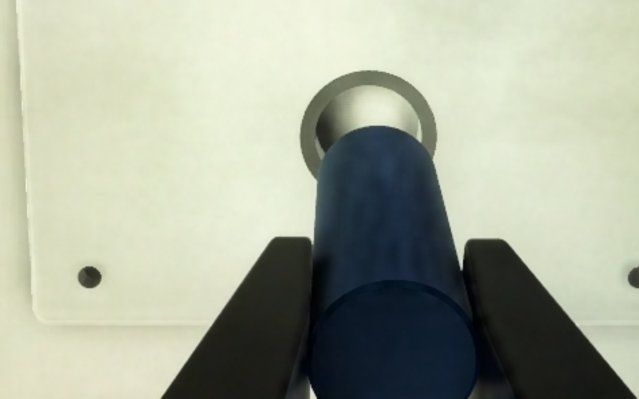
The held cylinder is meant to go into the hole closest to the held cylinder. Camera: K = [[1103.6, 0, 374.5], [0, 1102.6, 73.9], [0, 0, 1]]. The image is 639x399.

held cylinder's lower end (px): [377, 181]
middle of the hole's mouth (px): [368, 137]
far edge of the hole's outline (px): [374, 188]
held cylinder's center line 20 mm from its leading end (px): [382, 239]
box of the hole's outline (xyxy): [314, 85, 421, 188]
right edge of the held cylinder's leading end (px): [436, 174]
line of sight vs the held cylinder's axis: 20°
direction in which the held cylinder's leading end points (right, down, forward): [-0.03, -0.25, 0.97]
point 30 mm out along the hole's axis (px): [375, 197]
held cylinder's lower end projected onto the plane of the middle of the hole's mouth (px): [370, 127]
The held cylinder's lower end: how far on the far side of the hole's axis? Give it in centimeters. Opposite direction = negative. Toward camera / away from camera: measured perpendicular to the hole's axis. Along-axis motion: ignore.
-0.17
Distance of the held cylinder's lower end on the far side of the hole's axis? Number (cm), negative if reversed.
-0.17
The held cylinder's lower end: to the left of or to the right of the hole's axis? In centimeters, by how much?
0.05 cm right
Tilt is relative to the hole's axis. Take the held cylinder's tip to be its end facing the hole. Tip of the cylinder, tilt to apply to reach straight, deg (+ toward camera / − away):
-2°
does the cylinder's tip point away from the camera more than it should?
no
